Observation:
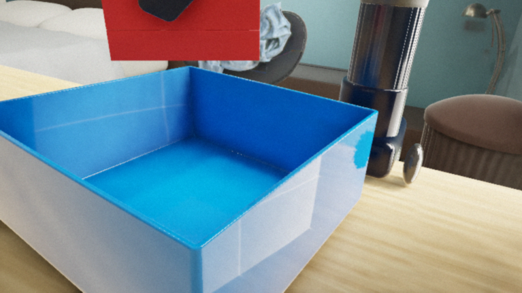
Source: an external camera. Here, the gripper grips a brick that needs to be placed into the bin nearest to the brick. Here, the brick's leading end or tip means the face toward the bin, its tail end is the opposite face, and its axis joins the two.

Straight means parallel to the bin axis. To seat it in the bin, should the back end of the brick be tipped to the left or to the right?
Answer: right
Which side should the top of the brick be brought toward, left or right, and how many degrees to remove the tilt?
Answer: Right, 3°
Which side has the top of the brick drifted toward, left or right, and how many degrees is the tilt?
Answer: Left, 3°
